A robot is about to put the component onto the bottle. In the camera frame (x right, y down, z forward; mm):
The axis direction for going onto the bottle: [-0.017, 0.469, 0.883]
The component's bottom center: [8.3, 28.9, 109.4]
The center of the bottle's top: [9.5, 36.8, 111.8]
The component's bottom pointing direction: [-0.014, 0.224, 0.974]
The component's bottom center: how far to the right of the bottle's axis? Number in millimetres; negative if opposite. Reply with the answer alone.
-1.3
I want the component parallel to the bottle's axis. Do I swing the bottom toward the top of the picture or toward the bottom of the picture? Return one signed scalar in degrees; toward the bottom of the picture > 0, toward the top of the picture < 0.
15
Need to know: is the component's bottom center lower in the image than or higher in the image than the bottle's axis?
Higher
